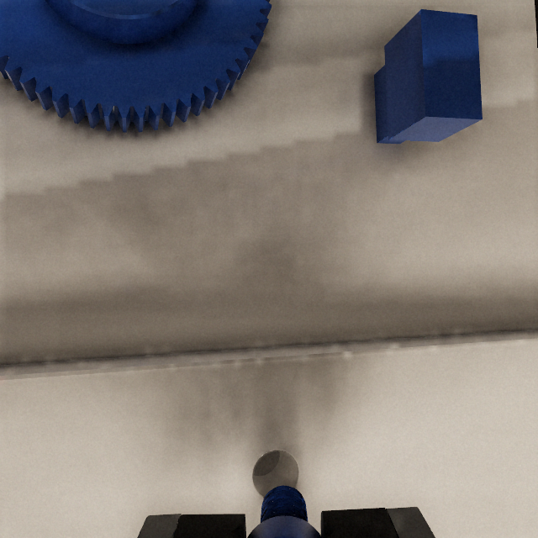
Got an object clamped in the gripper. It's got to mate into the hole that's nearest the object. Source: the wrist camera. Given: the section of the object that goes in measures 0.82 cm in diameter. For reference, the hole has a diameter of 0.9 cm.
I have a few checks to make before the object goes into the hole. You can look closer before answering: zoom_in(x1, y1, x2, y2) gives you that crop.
zoom_in(200, 378, 360, 538)
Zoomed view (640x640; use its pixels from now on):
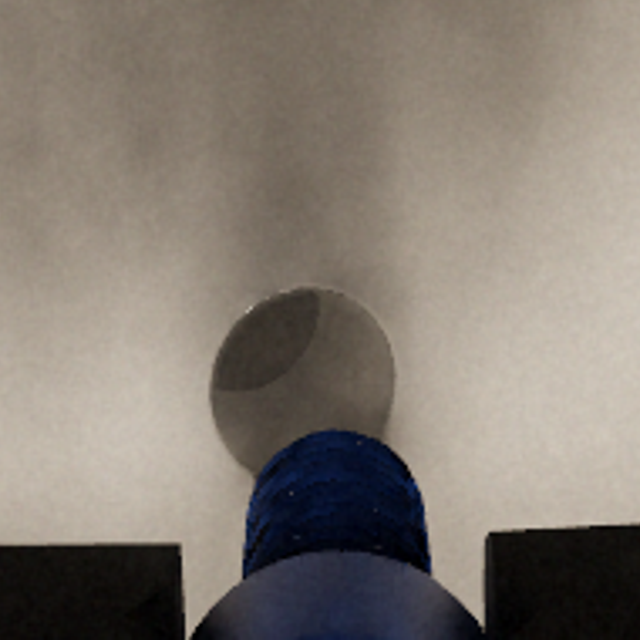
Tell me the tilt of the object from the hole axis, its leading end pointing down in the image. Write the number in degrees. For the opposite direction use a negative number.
0
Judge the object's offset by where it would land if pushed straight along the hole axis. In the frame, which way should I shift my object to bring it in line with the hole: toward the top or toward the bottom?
top
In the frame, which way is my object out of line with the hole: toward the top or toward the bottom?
bottom
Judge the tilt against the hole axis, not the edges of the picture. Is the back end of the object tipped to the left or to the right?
left
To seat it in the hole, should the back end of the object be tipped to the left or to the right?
right
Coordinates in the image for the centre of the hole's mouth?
(304, 386)
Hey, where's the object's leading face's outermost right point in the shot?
(425, 516)
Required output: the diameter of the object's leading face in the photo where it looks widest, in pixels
184 px
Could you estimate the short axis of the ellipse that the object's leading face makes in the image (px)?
175 px
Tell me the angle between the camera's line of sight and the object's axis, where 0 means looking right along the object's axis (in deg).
20°
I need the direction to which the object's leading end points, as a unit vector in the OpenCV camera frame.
[0.02, 0.06, 1.00]
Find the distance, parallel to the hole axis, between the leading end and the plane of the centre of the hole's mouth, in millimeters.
3.3 mm
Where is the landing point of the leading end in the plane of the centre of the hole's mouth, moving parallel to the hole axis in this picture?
(317, 490)
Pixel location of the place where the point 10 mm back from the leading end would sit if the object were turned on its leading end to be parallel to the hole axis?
(399, 602)
